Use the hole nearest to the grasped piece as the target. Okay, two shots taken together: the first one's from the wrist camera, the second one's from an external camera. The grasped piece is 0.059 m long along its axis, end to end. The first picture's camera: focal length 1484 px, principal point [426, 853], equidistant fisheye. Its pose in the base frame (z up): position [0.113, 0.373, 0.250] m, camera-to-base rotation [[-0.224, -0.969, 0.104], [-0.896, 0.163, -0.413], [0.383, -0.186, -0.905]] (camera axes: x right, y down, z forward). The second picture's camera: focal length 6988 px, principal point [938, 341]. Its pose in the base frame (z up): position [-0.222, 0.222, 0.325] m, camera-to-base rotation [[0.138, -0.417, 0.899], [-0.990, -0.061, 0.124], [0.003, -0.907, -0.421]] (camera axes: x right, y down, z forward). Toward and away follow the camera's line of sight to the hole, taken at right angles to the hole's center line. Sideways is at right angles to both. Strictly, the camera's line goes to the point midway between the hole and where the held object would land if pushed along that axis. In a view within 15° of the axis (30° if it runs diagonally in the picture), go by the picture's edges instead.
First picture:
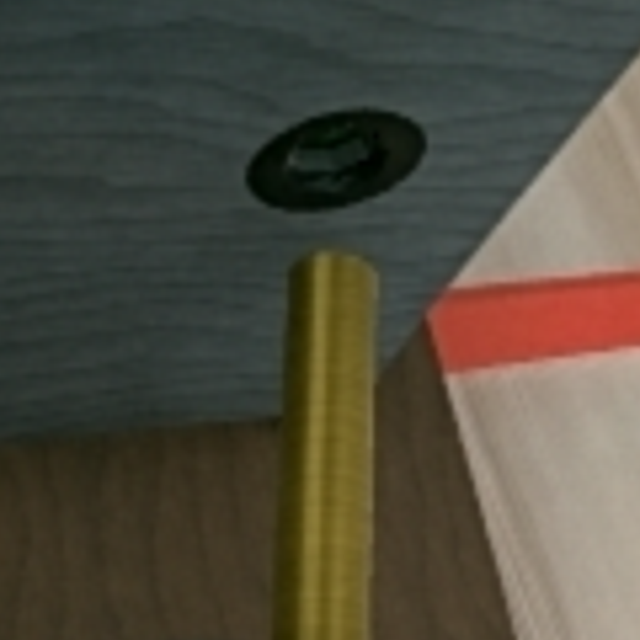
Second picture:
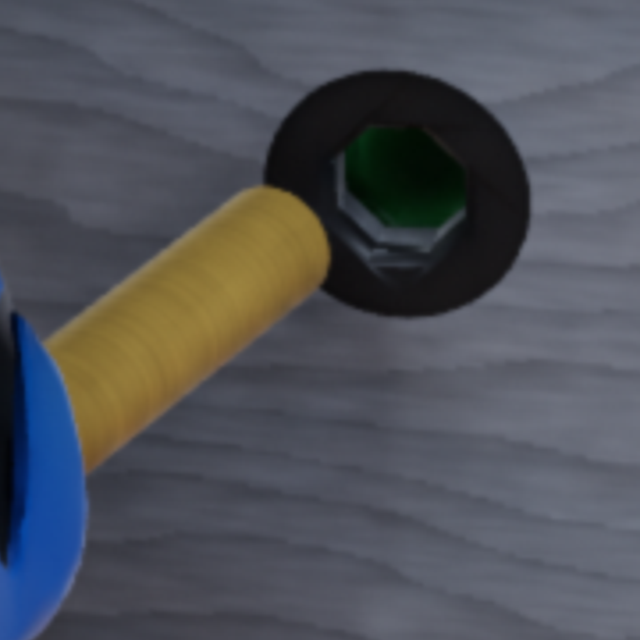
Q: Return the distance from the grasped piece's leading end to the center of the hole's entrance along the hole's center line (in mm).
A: 15 mm
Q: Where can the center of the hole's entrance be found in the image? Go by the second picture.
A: [398, 193]
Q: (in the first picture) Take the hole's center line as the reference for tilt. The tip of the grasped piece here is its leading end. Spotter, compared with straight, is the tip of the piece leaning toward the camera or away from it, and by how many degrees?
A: Away from the camera, 8°
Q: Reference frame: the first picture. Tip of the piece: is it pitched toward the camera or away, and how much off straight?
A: Away, 8°
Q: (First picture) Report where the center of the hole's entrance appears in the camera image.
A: [337, 161]
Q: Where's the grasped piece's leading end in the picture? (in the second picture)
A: [278, 241]
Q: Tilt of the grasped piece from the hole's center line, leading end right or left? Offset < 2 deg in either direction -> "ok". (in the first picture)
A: right
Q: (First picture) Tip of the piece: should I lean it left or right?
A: Left.
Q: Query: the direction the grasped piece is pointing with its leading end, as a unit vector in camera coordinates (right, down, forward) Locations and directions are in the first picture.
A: [0.00, -0.98, 0.22]
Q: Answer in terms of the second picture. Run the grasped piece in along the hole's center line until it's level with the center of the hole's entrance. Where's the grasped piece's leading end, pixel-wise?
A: [327, 150]
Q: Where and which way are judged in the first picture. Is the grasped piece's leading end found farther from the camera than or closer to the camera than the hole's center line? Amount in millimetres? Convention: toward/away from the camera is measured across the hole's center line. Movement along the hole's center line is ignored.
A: closer, 5 mm
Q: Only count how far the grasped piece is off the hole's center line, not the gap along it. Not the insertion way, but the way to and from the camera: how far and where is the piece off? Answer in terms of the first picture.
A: 5 mm too close to the camera
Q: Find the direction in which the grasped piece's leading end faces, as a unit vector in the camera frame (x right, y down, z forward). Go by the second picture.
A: [0.38, -0.37, 0.84]
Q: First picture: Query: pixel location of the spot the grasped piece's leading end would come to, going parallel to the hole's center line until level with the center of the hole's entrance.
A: [301, 143]
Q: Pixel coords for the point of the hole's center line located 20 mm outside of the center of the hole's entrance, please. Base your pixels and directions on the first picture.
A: [380, 336]
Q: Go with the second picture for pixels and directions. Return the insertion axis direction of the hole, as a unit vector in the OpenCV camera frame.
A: [0.14, -0.42, 0.90]
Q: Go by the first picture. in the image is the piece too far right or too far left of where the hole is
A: too far left
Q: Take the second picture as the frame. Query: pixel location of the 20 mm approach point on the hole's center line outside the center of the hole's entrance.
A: [333, 320]
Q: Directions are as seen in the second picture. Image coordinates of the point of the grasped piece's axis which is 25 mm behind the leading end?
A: [89, 388]
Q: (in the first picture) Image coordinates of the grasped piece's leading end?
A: [332, 272]
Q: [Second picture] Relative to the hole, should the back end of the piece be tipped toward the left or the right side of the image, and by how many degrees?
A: Toward the right side, 14 degrees
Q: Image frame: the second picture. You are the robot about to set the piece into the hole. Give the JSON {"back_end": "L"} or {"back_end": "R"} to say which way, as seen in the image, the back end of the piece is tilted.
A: {"back_end": "L"}
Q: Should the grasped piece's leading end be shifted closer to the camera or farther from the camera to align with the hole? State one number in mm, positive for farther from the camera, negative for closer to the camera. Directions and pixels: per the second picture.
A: 0
